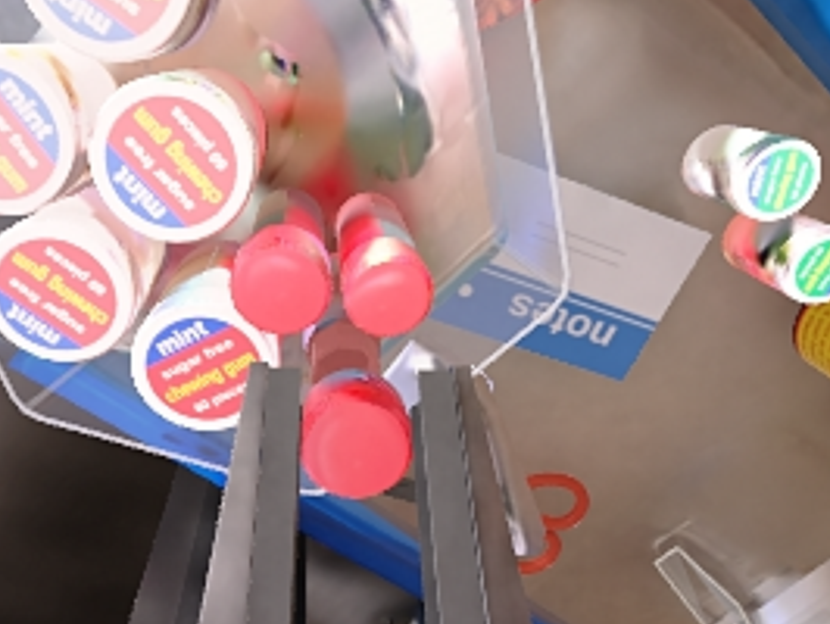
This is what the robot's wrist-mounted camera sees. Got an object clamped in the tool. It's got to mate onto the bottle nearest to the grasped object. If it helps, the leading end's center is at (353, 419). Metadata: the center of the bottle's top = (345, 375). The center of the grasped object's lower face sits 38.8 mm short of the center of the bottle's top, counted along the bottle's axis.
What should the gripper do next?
Swing the object's tail end 10° away from the camera, pivoting on its leading end. Move the object 1.1 mm left and 7.5 mm away from the camera. Then slide it straight on.
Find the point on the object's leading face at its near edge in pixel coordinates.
(348, 368)
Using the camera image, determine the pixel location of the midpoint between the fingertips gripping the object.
(358, 392)
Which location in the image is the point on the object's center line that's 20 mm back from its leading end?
(356, 451)
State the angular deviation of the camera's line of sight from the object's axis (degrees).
22°
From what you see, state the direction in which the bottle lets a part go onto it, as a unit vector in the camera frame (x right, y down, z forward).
[-0.03, -0.41, 0.91]
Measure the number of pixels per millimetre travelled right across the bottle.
3.0
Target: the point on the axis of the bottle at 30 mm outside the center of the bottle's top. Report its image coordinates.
(350, 425)
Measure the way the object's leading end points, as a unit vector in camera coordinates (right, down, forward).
[-0.01, -0.24, 0.97]
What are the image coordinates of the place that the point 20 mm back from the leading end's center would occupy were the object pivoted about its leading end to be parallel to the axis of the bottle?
(358, 464)
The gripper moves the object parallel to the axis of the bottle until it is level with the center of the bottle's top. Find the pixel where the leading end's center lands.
(346, 354)
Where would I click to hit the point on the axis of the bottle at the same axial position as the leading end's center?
(351, 442)
